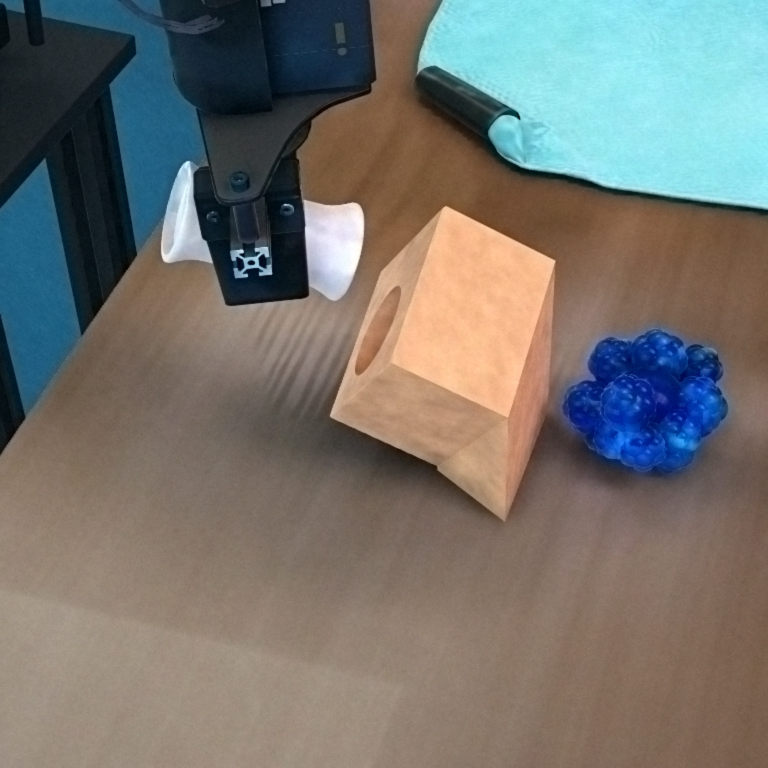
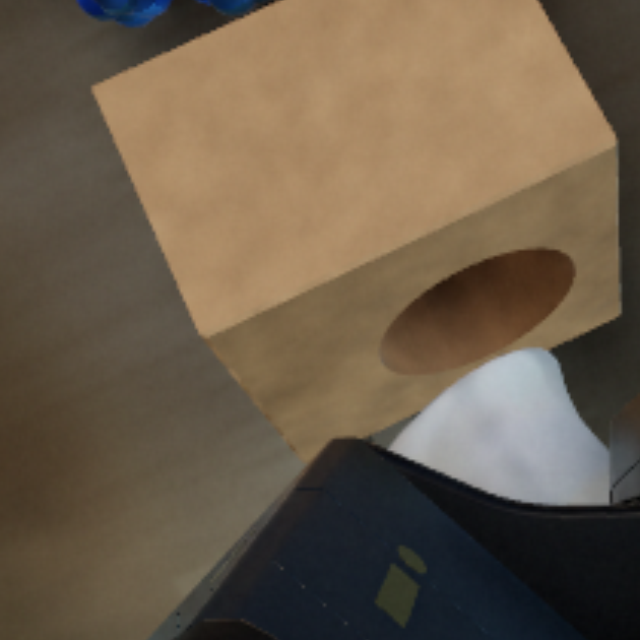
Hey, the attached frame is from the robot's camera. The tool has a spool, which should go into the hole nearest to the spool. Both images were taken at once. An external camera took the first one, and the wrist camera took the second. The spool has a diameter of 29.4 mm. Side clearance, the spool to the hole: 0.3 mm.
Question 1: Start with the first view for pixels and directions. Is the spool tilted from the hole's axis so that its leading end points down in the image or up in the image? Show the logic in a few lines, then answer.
Leading end at [346, 252]
50 mm back along its center line: [182, 213]
If it were straight, that would be at [191, 177]
The difference has a component of 36.0 px down in the image
At about 3.5 px/mm, that's 36.0 / 3.5 = 10.3 mm
Its rear end leans asin(10.3 / 50) = 12° that way, so its leading end points up in the image
=> Up
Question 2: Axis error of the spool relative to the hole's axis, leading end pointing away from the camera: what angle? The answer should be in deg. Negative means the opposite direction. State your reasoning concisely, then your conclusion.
If it were straight, the spool would be seen about 80° from end-on
It's seen about 73° from end-on
Its rear end leans 80 - 73 = 7° closer to the camera, so its leading end points farther from the camera
=> 7
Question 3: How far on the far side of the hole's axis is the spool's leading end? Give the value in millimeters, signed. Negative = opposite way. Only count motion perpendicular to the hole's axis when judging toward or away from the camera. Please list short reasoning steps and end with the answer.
The first view: leading end at [346, 252], hole at [377, 330]
The second view: leading end at [460, 433], hole at [478, 314]
Let g be the gap along the axis, d the offset away from the first view's camera, and s the offset downward in the first view
s ≈ -17.1 mm
In the first view it looks 18.2 mm out along the axis: 0.98 g + 0.2 d = 18.2
In the second view it looks -8.6 mm across the axis (right is positive): -0.55 d + 0.83 s = -8.6
Solving: g = 20.6 mm, d = -10.2 mm
=> -10.2
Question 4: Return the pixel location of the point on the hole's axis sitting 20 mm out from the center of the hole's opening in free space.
[319, 302]
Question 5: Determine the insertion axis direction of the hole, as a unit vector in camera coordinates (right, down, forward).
[0.88, 0.41, 0.22]
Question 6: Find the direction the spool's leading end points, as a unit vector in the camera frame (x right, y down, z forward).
[0.93, 0.20, 0.32]
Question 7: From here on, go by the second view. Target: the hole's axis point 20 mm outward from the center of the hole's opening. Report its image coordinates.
[540, 436]
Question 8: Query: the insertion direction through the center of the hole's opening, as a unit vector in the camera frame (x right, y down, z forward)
[-0.43, -0.86, 0.29]
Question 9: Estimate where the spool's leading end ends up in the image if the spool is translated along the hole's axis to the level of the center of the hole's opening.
[391, 294]
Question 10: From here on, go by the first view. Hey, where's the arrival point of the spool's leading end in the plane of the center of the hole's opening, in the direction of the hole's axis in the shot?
[408, 282]
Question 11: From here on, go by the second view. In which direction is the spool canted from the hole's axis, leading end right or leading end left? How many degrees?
Left, 14°
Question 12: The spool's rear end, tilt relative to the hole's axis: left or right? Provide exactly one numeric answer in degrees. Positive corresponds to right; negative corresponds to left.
14
